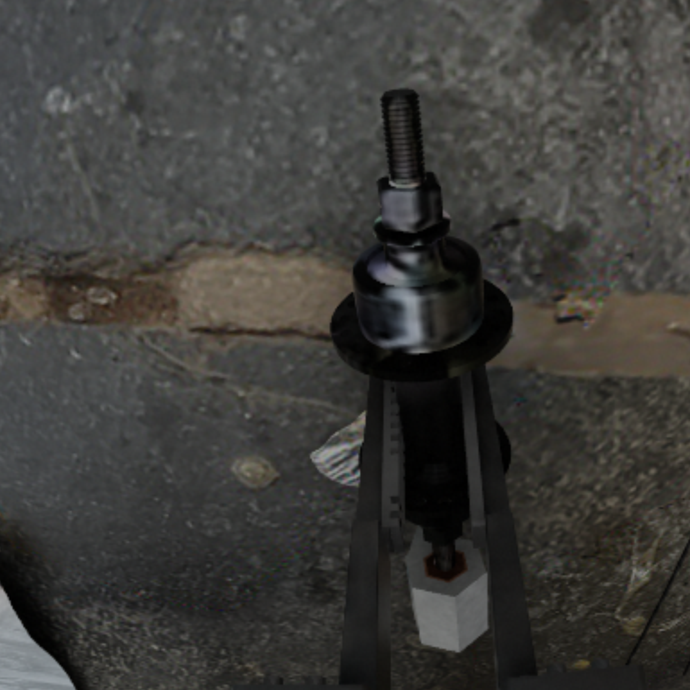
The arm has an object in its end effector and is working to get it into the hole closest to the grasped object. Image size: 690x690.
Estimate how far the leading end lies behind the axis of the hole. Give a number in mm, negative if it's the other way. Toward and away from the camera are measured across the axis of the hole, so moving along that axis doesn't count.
-5.1

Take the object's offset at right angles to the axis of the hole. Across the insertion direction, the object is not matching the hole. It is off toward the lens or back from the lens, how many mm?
Toward the lens, 5.1 mm.
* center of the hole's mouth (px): (445, 564)

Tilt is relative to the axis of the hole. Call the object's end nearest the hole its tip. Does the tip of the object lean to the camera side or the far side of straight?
It leans to the far side, by 6°.
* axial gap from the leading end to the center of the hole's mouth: 6.7 mm
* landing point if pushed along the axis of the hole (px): (446, 575)
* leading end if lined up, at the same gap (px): (444, 552)
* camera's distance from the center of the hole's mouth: 23.5 cm
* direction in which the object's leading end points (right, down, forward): [0.08, 0.71, 0.70]
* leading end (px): (445, 563)
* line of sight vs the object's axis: 34°
